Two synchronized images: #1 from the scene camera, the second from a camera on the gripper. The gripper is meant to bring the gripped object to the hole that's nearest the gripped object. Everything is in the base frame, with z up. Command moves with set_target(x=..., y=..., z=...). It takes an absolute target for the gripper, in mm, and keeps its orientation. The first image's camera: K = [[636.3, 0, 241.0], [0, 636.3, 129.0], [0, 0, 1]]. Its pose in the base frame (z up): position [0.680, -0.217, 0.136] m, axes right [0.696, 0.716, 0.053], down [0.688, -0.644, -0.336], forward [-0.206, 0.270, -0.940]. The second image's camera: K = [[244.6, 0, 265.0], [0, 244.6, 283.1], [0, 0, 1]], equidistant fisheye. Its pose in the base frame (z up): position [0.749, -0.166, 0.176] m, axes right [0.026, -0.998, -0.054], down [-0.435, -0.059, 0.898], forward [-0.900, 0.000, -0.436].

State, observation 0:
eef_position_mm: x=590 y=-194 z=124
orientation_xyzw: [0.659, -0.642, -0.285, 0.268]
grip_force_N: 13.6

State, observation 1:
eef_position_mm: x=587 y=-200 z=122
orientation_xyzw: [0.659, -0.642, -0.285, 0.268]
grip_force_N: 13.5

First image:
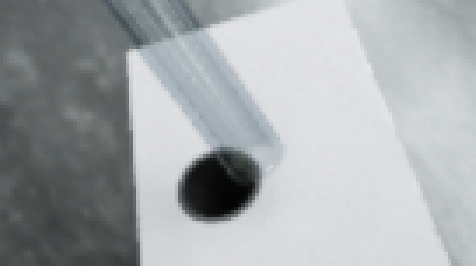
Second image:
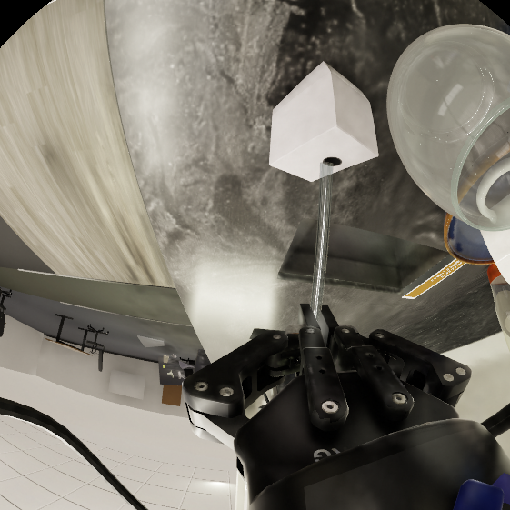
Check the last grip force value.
13.5 N

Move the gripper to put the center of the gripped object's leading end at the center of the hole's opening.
set_target(x=585, y=-205, z=117)

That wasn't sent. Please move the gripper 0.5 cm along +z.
set_target(x=587, y=-200, z=127)

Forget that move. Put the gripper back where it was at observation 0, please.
set_target(x=590, y=-194, z=124)
